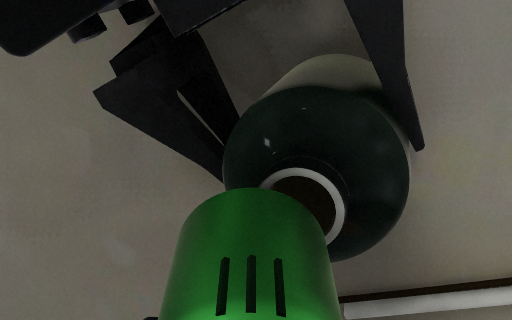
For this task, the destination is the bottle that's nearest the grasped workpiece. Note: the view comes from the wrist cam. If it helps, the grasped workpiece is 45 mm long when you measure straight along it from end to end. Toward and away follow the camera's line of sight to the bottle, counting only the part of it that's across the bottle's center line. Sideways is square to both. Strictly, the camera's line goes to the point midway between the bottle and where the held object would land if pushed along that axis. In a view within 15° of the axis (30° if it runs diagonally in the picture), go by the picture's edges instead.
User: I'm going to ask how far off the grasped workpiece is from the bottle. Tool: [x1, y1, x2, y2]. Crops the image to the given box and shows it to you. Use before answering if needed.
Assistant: [70, 10, 380, 320]
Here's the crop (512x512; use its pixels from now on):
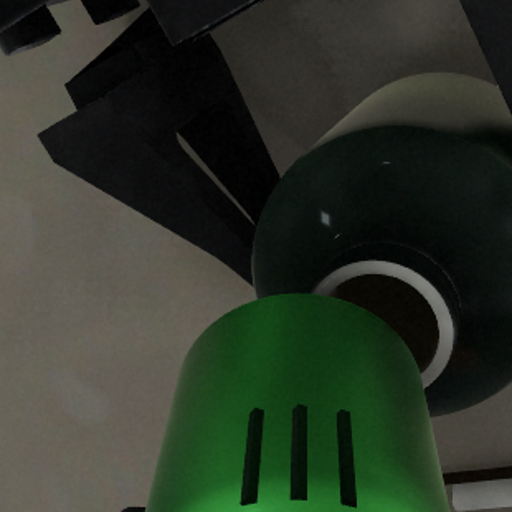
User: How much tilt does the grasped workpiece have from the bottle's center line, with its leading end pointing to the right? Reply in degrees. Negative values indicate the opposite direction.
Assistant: -15
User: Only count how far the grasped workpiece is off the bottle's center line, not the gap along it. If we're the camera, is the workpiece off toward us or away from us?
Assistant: away from us
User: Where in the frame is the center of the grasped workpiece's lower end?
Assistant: (299, 402)
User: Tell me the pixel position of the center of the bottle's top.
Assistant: (376, 334)
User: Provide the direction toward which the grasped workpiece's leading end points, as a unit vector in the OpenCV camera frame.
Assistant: [0.00, -0.40, 0.91]
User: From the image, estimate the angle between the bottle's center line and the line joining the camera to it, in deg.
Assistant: 26
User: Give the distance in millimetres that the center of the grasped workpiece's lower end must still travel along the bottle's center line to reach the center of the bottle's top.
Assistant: 21 mm
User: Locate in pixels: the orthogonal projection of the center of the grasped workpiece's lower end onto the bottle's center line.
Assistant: (351, 392)
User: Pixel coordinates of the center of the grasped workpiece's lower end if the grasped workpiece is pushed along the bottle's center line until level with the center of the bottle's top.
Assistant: (330, 343)
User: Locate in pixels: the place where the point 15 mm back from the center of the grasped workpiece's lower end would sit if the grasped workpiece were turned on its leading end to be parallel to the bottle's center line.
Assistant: (271, 455)
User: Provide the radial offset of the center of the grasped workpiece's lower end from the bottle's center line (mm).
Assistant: 8
